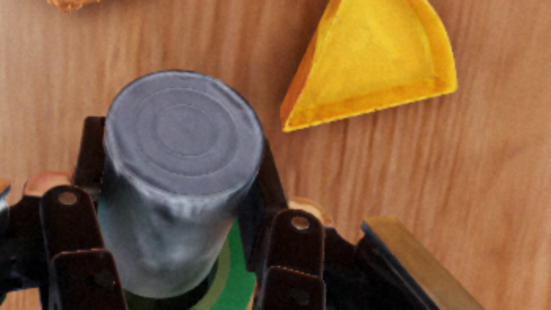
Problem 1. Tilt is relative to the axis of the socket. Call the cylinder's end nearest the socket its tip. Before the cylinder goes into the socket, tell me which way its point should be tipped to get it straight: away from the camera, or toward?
Away
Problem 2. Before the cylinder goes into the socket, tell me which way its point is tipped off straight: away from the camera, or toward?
Toward
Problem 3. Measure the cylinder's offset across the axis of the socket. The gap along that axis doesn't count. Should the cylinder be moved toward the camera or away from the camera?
toward the camera
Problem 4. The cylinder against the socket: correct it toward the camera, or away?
toward the camera
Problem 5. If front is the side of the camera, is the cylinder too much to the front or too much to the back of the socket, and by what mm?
Too much to the back, 2.7 mm.
